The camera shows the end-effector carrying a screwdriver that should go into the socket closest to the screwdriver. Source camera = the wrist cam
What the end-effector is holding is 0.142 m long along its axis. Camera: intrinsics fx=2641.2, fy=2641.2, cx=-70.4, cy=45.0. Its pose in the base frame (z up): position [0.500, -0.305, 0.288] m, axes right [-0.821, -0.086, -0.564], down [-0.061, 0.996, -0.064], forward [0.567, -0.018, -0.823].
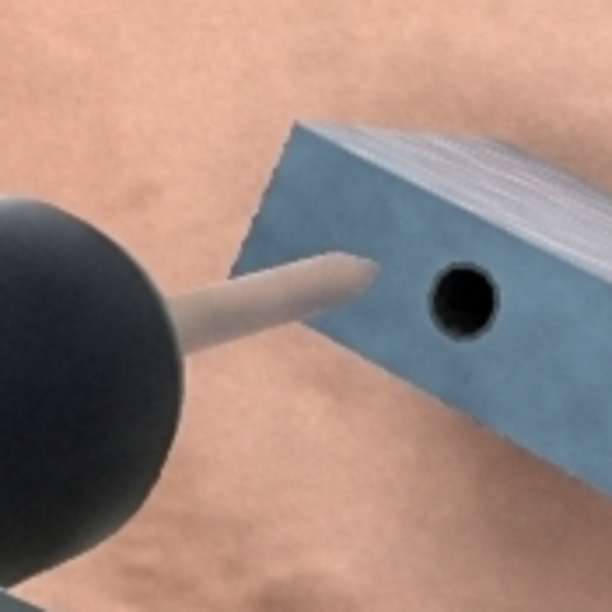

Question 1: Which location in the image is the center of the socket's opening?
(463, 301)

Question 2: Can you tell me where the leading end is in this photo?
(372, 268)

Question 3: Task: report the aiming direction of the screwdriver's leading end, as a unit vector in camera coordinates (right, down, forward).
[0.49, -0.04, 0.87]

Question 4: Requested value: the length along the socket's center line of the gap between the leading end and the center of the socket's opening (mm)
13

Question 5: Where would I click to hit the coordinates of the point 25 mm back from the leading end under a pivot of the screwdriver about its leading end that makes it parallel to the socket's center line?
(217, 270)

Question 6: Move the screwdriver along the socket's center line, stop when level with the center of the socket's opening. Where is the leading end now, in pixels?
(444, 267)

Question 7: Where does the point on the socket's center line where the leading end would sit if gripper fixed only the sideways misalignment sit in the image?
(392, 304)

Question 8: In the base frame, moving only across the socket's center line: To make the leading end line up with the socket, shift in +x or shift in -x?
-x

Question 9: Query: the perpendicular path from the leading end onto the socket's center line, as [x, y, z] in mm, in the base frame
[-1.9, 2.5, 0.0]

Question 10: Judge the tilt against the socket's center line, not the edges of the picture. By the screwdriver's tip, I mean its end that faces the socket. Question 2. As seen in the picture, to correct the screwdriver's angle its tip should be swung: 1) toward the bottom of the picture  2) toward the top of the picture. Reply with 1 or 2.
1

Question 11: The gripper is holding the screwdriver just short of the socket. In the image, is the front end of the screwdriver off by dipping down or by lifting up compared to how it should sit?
up

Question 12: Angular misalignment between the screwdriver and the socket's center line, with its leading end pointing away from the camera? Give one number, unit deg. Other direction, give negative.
5

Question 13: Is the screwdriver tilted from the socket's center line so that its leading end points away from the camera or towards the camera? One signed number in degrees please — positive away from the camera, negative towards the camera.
5

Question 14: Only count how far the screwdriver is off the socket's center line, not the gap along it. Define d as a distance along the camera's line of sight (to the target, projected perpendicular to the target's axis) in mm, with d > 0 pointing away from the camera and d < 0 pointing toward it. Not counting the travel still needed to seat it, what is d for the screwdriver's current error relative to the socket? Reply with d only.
2

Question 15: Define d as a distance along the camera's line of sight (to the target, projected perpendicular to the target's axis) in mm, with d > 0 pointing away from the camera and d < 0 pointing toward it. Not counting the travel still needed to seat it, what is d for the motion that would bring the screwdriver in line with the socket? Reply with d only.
-2

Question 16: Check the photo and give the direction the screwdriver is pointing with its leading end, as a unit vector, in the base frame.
[0.09, -0.10, -0.99]
